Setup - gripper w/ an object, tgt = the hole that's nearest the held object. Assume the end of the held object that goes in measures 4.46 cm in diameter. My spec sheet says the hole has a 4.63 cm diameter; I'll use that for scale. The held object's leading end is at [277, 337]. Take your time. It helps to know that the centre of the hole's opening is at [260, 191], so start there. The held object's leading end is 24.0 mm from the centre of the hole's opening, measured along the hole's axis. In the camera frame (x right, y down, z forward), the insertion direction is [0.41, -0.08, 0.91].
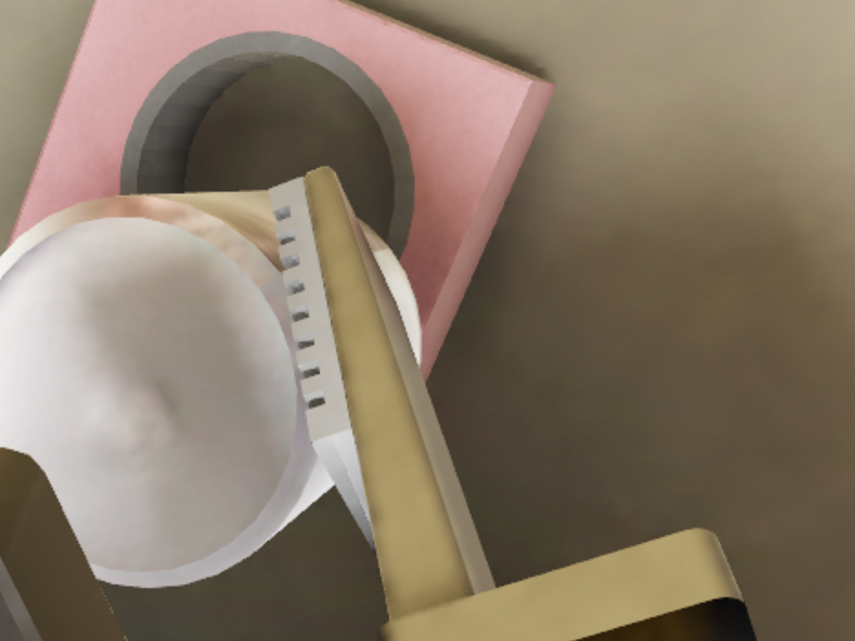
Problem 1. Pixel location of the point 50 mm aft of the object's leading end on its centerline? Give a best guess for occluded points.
[157, 383]
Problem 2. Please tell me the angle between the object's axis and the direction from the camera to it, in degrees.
18°
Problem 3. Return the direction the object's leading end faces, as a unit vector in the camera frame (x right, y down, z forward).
[0.34, -0.06, 0.94]
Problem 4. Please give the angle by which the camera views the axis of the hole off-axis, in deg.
22°
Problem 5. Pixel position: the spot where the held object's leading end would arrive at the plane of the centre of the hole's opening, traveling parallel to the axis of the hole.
[329, 320]
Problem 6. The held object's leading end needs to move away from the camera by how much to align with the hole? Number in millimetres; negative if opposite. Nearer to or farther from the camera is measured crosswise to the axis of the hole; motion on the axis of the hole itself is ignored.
7.5
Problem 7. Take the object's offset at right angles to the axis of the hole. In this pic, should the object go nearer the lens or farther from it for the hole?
Farther
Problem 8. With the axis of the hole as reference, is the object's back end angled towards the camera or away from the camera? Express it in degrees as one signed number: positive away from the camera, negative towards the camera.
-5
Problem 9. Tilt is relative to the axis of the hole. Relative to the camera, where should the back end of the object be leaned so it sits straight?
Away from the camera
